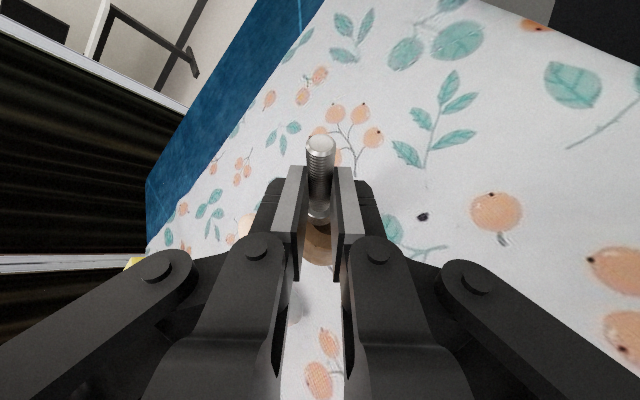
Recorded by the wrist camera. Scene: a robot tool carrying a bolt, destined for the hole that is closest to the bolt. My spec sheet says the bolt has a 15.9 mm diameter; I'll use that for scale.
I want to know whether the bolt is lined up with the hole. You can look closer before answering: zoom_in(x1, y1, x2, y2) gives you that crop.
zoom_in(260, 100, 420, 260)
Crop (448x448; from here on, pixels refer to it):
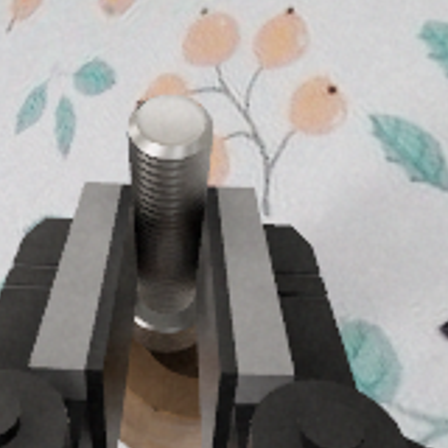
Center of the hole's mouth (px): [196, 324]
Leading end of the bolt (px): [166, 313]
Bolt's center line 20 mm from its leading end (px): [167, 257]
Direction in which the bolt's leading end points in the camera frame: [-0.01, 0.48, 0.88]
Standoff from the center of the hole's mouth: 2.1 mm
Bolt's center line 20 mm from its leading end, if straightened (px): [179, 256]
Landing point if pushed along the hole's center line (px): [165, 318]
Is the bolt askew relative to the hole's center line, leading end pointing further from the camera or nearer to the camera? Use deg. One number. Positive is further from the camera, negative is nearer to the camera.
2
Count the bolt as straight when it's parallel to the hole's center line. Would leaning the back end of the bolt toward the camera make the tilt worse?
Yes
